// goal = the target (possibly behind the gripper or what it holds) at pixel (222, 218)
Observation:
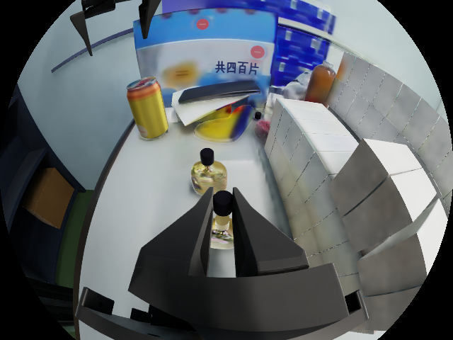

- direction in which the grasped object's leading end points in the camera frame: [-0.03, 0.77, 0.64]
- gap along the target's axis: 5 mm
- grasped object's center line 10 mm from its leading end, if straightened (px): (223, 202)
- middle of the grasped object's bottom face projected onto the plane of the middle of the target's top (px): (222, 211)

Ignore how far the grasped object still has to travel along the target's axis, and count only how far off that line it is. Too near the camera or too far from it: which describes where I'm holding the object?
Too far from it.

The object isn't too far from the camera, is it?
Yes, it is.

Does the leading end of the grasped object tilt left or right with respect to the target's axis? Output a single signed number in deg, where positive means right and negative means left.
-0.2

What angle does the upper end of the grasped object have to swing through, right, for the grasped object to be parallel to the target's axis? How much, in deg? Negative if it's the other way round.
-0.2
